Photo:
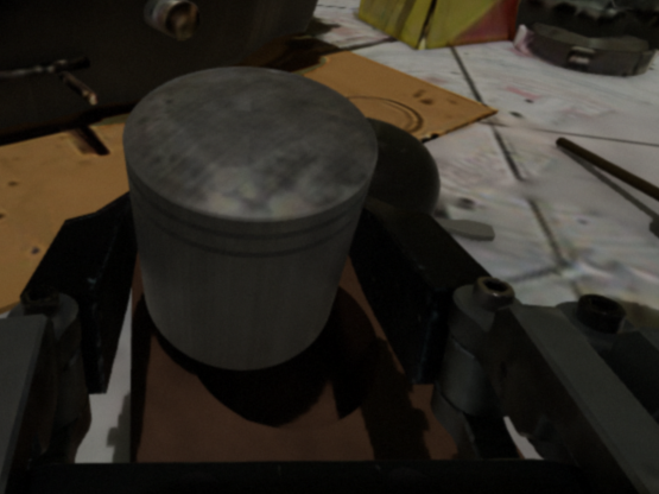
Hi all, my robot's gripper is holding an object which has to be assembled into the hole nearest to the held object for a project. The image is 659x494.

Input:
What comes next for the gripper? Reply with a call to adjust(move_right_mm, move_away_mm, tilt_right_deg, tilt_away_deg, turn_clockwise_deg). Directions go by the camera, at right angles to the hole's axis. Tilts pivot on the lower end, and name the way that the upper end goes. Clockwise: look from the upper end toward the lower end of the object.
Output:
adjust(14.0, -6.1, 0, 8, 0)
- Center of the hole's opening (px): (280,331)
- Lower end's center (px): (237,278)
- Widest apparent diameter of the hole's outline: 200 px
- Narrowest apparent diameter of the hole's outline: 162 px
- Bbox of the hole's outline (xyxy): [184, 262, 379, 429]
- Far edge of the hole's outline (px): (285,263)
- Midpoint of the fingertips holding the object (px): (237,192)
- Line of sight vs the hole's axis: 38.7°
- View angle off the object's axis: 36.0°
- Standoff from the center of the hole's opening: 12.3 mm
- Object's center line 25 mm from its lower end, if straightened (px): (243,210)
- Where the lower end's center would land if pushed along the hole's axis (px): (235,306)
